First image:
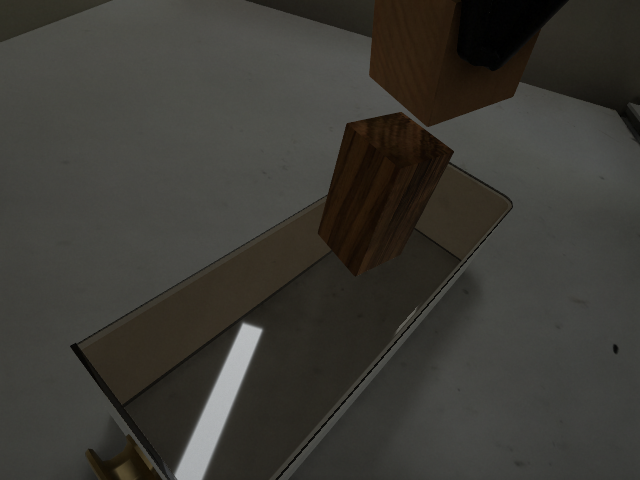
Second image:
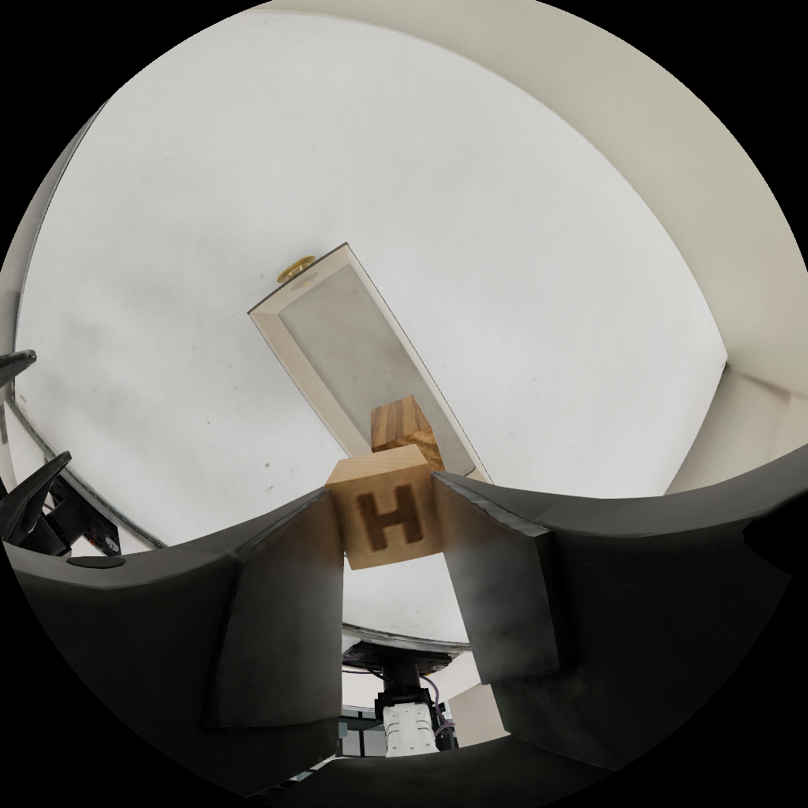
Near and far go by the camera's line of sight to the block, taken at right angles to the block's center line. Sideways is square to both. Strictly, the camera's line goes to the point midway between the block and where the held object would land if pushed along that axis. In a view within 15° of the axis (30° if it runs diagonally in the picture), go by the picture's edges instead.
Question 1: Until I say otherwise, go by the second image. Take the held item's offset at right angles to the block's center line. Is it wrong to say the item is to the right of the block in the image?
Yes
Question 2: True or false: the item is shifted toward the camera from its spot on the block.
True
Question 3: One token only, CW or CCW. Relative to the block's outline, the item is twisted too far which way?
CW
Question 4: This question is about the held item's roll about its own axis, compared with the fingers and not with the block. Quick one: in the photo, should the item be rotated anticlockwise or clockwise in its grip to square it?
It should be rotated clockwise in its grip.
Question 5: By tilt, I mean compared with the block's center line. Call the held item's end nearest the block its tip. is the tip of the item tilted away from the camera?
yes
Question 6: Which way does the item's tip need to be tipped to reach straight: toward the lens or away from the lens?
Toward the lens, by 14°.
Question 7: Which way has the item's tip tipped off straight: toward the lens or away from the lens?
Away from the lens, by 14°.
